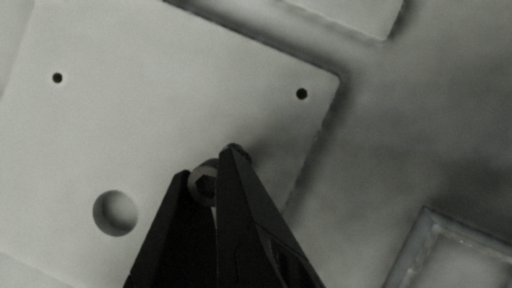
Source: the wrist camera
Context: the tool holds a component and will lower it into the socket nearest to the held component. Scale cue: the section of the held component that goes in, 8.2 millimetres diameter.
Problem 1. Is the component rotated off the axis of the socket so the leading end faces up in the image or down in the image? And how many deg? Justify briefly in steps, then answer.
Leading end at [240, 160]
20 mm back along its center line: [217, 178]
If it were straight, that would be at [228, 170]
The difference has a component of 8.4 px down in the image
At about 3.26 px/mm, that's 8.4 / 3.26 = 2.6 mm
Its tail end leans asin(2.6 / 20) = 7° that way, so its leading end points up in the image
Answer: 7 deg up
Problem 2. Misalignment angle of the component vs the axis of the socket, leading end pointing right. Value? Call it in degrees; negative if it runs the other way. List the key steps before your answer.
Leading end at [240, 160]
20 mm back along its center line: [217, 178]
If it were straight, that would be at [228, 170]
The difference has a component of 11.5 px left
At about 3.25 px/mm, that's 11.5 / 3.25 = 3.5 mm
Its tail end leans asin(3.5 / 20) = 10° that way, so its leading end points right
Answer: 10
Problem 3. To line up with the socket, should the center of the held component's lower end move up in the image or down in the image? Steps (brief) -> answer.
Leading end at [240, 160], socket at [233, 156]
Gap along the axis ≈ 3.3 mm
Pushed straight in, it lands at [241, 159]
Its miss has a component of 2.8 px down in the image
Scale that way ≈ 2.85 px/mm
Offset = 2.8 / 2.85 = 1.0 mm
Answer: up
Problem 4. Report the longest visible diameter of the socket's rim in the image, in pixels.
26
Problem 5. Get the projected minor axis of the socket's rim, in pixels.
25
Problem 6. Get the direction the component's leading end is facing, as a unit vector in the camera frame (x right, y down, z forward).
[0.31, -0.24, 0.92]
